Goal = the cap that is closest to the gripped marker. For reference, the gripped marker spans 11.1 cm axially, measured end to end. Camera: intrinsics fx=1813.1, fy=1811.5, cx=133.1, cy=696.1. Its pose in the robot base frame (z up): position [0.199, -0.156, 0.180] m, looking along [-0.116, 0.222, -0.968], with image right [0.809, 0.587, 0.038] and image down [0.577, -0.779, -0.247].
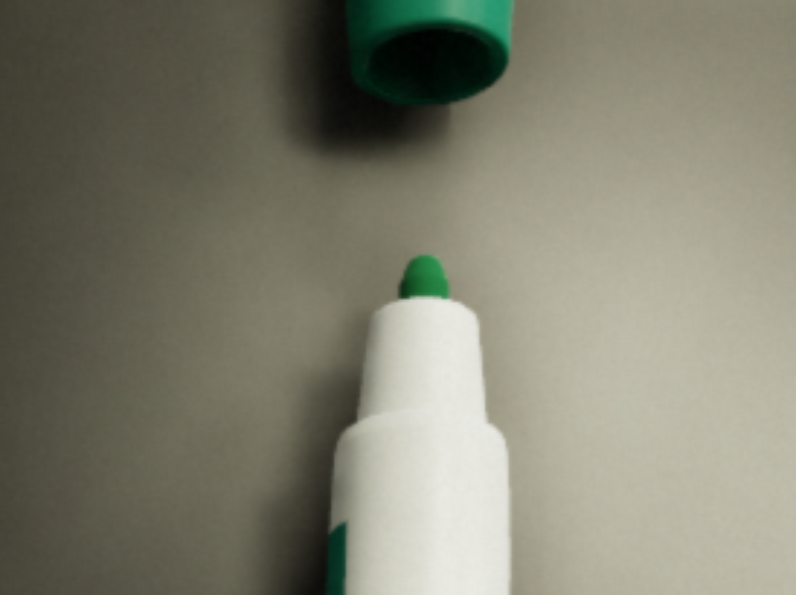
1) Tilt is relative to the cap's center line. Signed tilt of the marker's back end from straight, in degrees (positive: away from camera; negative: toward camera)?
-2°

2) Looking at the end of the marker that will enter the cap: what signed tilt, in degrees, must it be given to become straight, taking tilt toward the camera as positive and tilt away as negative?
2°

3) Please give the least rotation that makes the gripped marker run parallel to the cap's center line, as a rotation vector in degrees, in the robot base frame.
[2, 1, 0]

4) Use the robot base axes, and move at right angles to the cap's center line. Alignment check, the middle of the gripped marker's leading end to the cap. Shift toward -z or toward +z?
+z

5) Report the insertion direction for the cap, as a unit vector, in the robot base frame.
[-0.53, 0.85, 0.01]

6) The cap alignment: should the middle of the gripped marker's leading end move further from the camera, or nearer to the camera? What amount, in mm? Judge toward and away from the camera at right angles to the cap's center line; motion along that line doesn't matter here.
Nearer, 1.5 mm

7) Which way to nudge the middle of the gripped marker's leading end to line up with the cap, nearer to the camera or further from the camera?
Nearer

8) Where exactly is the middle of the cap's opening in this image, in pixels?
(429, 66)

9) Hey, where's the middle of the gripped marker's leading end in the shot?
(424, 260)

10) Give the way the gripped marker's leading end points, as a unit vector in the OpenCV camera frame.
[0.06, -0.96, 0.27]

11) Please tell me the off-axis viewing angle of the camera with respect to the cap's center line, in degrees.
57°

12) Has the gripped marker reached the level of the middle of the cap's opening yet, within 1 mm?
No

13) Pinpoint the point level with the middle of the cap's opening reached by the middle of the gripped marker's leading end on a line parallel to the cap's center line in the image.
(430, 74)
